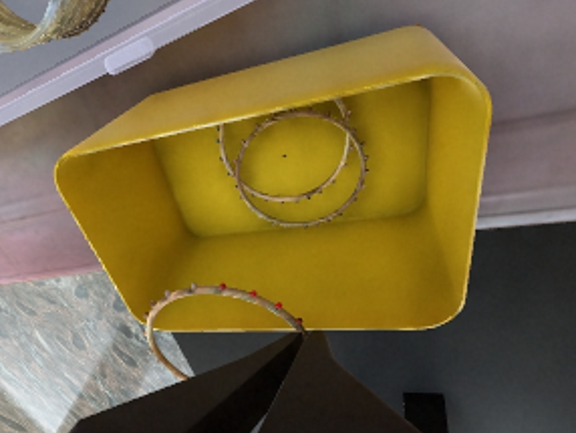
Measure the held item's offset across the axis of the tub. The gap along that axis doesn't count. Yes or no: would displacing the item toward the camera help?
Yes
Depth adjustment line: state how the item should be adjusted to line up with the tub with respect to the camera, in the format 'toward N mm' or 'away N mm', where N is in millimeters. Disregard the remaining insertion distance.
toward 19 mm
